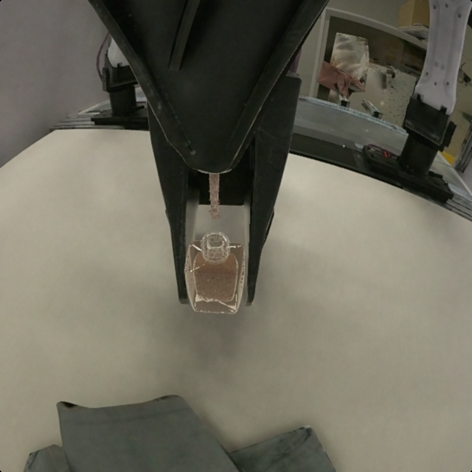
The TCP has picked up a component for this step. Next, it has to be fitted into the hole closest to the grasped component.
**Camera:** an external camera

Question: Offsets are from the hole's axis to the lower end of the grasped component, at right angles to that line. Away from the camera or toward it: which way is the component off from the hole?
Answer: away

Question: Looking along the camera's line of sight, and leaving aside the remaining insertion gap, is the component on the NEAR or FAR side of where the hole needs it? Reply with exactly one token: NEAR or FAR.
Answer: FAR

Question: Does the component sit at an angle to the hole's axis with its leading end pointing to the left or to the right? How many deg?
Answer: 1 deg left
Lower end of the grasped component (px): (215, 217)
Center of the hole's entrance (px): (215, 239)
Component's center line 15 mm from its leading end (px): (215, 187)
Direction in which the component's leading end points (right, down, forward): [-0.06, 0.72, 0.69]
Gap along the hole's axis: 1.0 mm
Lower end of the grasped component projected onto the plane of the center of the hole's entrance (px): (215, 219)
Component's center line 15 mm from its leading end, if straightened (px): (214, 189)
